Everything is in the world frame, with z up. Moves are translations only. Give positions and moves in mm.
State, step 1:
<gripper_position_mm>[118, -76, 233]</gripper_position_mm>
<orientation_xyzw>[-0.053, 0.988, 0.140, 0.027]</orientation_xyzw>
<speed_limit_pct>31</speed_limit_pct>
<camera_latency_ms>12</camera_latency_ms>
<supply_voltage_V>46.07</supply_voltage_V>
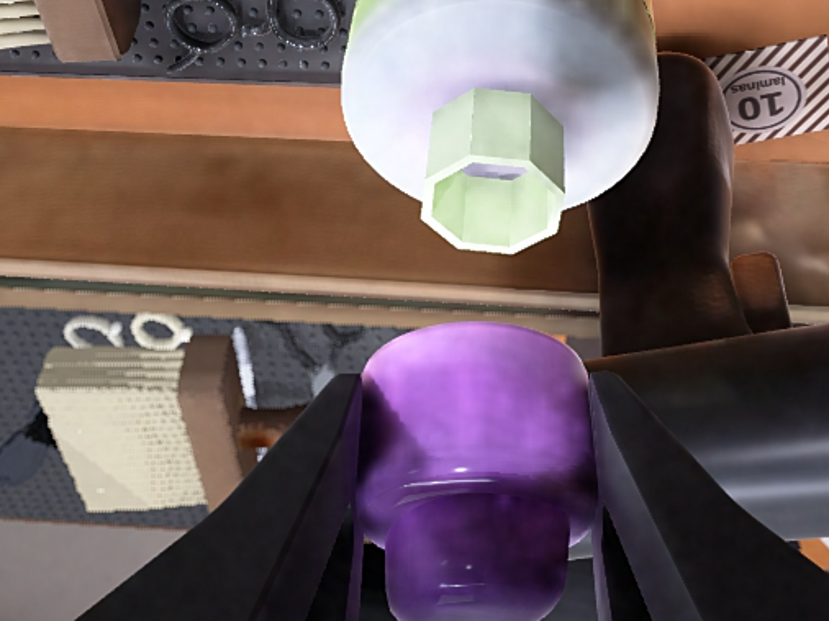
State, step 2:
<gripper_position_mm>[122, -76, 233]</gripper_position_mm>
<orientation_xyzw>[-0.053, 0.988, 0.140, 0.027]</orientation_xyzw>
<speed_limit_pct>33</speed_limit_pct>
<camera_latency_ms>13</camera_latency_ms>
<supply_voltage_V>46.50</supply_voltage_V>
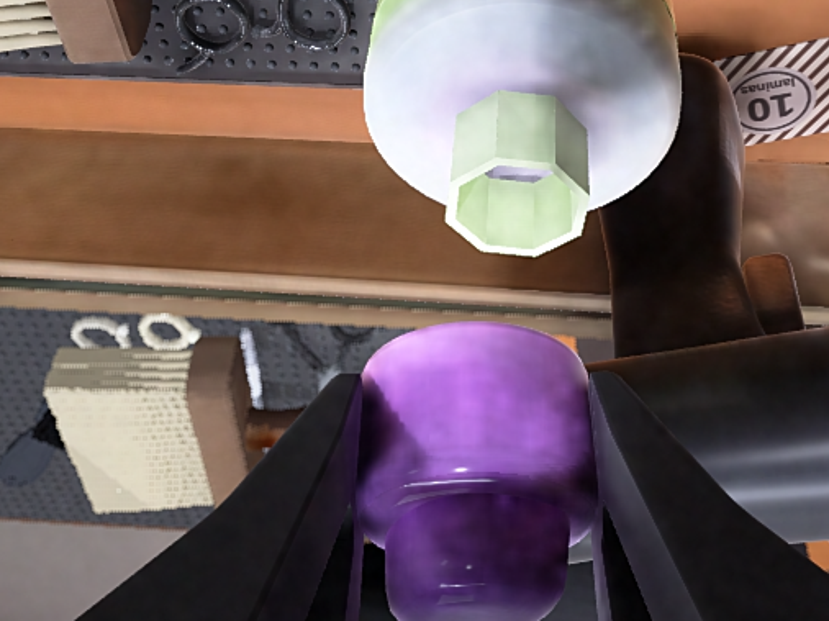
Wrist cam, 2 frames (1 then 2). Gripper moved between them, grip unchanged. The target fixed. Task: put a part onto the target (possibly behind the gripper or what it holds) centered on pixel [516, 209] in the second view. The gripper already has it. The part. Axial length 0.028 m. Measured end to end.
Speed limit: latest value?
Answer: 33%
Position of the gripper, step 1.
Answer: [118, -76, 233]
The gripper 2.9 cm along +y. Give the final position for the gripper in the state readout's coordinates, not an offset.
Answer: [122, -47, 233]
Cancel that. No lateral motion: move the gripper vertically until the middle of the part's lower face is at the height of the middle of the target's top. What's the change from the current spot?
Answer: [0, 0, -34]
